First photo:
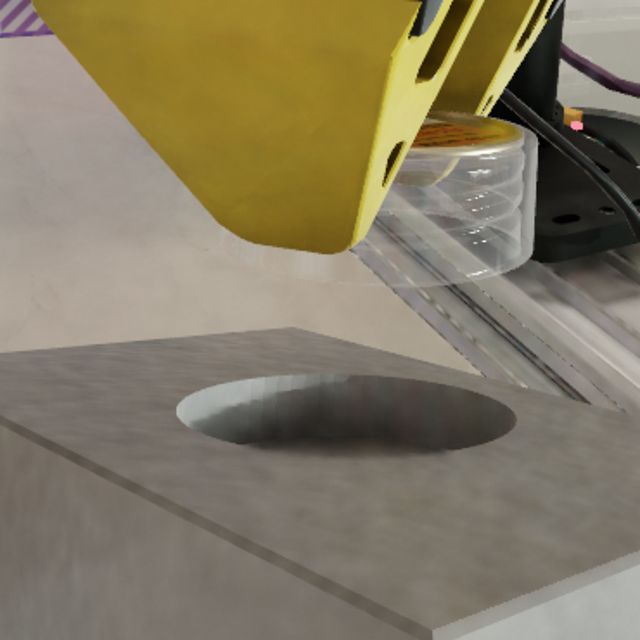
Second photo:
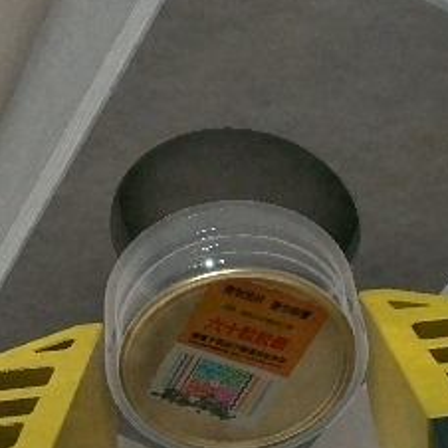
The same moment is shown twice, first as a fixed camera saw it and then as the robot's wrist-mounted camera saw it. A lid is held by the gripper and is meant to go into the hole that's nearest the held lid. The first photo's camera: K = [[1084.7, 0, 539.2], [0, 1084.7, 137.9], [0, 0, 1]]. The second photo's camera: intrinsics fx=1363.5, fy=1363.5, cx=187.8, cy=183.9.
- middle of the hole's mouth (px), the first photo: [350, 409]
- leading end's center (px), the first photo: [379, 243]
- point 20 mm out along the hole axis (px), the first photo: [362, 253]
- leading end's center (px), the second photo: [229, 303]
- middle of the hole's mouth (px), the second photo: [233, 233]
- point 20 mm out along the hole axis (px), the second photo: [223, 309]
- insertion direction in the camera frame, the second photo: [0.11, -0.57, 0.82]
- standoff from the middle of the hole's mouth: 21.6 mm
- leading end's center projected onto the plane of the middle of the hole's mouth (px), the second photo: [240, 221]
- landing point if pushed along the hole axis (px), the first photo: [367, 414]
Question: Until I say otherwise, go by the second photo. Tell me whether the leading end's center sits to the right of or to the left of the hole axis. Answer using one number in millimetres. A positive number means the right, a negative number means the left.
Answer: 0.9
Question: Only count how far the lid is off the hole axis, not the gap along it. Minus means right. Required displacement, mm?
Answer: 0.9 mm
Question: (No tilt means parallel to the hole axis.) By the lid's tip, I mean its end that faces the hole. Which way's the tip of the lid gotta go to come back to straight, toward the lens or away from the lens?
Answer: Toward
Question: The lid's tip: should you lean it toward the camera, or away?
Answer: toward
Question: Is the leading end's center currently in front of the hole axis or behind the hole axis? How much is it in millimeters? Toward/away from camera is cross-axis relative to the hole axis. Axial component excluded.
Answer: in front, 2.9 mm
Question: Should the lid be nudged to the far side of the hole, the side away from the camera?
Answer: Yes
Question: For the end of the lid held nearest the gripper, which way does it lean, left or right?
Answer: right
